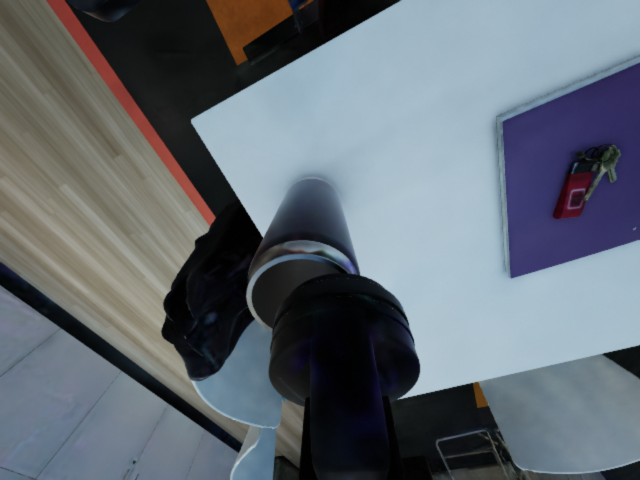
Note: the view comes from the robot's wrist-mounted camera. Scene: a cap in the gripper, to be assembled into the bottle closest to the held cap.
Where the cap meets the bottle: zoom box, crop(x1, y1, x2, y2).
crop(180, 160, 500, 480)
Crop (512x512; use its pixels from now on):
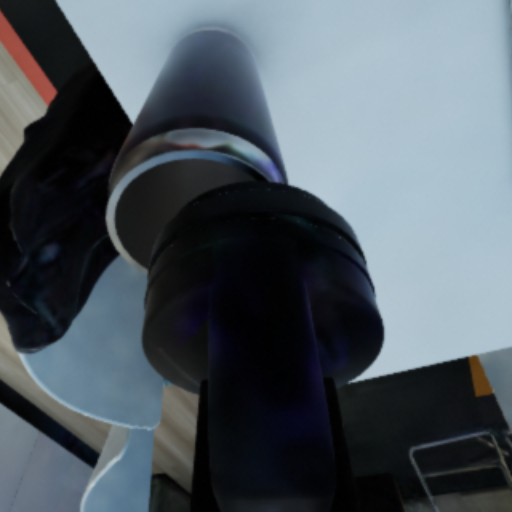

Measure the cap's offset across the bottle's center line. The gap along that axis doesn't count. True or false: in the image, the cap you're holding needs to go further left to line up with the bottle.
True

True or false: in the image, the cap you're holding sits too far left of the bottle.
False

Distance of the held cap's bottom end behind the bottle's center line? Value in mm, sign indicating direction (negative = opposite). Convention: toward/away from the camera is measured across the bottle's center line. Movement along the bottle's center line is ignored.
-1.6

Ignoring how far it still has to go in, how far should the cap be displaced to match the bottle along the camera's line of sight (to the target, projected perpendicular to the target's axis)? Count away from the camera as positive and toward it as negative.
+1.6 mm

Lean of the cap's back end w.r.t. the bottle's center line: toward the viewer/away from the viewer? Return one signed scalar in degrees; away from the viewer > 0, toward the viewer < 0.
4

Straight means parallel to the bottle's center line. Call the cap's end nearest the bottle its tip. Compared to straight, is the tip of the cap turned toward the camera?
Yes
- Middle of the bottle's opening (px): (196, 227)
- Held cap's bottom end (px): (253, 248)
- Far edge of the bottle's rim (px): (199, 283)
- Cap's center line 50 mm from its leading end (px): (265, 398)
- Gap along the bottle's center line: 13.3 mm
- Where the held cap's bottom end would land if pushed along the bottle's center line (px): (251, 224)
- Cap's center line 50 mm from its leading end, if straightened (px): (267, 391)
